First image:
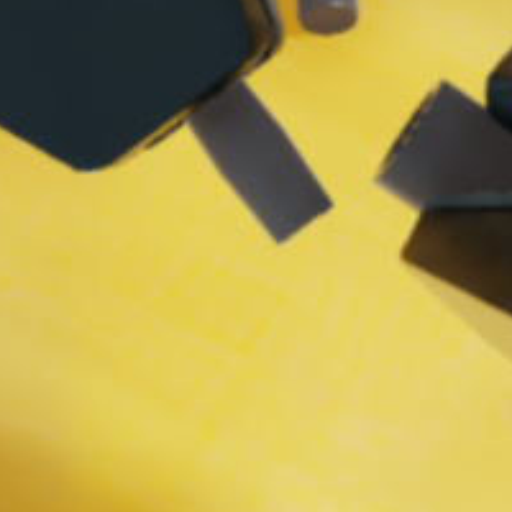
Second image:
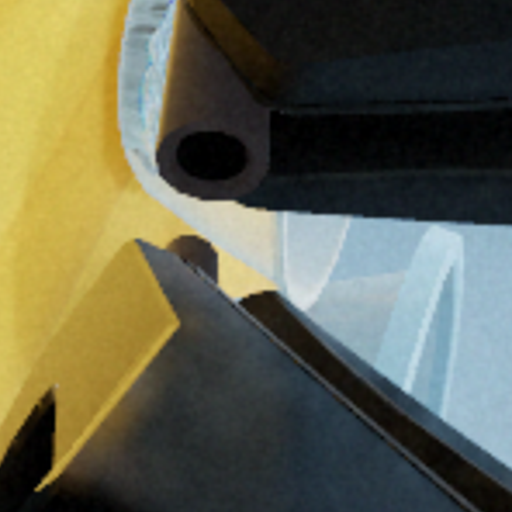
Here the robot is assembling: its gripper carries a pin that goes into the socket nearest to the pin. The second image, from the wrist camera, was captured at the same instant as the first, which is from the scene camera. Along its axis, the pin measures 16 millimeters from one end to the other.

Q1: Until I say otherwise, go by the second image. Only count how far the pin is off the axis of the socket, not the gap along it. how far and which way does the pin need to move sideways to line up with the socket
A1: 1 mm right

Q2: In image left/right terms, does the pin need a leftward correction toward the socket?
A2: No

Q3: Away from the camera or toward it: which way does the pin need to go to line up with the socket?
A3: toward

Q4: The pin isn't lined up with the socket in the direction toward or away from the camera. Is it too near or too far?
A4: Too far

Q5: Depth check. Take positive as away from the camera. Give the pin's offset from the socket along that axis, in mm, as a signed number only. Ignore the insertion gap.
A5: +9

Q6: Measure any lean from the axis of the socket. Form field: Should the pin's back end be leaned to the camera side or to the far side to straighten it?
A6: The back end should be leaned 20° to the far side.
